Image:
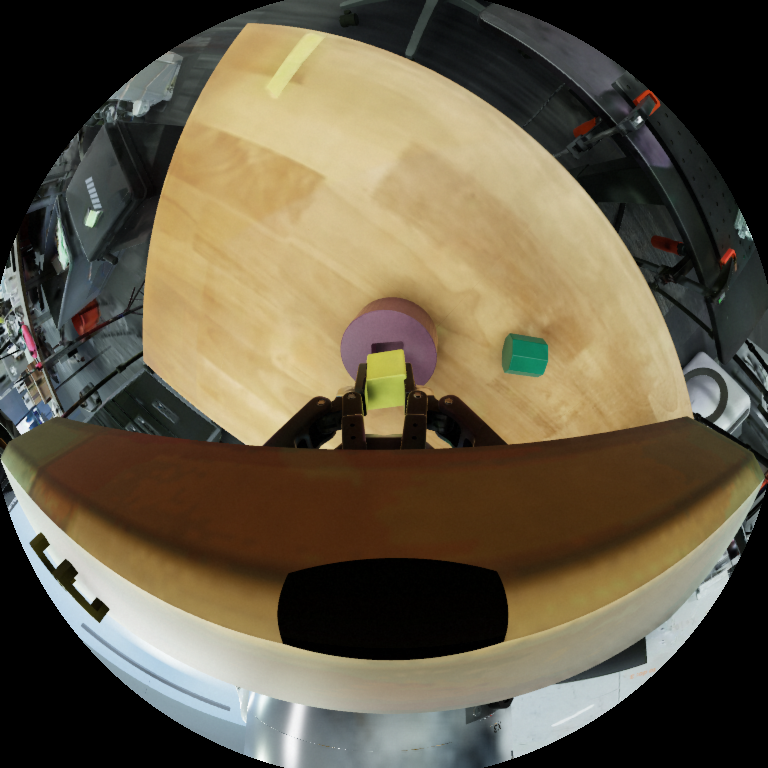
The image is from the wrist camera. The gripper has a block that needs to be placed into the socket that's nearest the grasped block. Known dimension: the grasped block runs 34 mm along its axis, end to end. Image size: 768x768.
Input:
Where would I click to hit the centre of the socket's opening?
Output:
(387, 356)
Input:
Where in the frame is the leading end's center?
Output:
(385, 366)
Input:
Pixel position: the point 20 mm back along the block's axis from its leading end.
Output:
(385, 381)
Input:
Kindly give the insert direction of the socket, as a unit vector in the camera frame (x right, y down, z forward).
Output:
[0.19, -0.56, 0.81]
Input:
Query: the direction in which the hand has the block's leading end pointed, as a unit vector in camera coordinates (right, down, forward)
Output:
[0.01, -0.60, 0.80]
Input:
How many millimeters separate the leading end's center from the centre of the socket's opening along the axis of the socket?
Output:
35 mm
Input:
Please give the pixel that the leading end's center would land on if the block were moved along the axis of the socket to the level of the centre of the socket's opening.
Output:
(392, 347)
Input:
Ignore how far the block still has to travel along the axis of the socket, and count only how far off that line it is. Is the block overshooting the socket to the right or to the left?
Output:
right
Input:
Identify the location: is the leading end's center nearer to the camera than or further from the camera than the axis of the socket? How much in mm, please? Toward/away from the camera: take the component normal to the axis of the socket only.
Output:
12 mm nearer
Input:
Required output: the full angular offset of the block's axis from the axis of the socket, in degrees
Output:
10.6
